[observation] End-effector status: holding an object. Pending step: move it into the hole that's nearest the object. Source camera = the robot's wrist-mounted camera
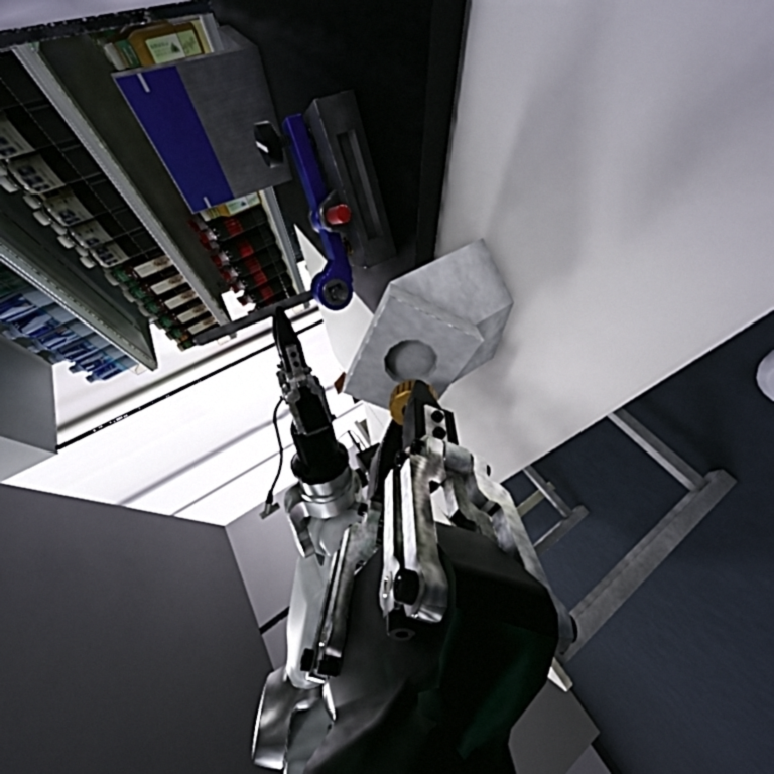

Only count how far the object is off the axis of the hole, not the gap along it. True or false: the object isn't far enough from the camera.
False
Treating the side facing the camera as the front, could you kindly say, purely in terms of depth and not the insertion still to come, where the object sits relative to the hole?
Behind it
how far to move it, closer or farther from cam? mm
closer, 14 mm
